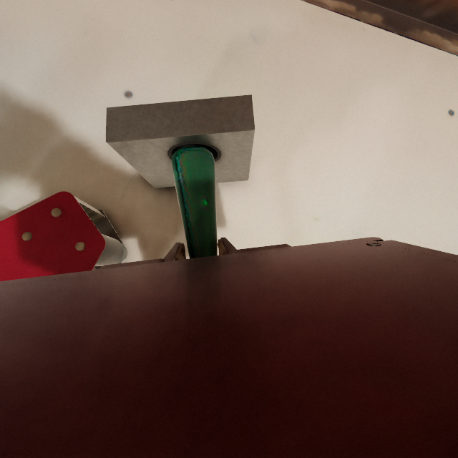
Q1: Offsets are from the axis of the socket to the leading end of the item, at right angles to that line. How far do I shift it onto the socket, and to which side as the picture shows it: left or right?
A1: 1.8 mm to the right
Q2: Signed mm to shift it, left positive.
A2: -1.8 mm
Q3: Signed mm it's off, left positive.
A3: 1.8 mm
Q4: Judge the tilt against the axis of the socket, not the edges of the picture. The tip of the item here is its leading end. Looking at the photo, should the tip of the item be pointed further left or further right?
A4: It should be pointed further right.
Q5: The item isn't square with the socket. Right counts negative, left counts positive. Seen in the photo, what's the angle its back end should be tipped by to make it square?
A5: 3°
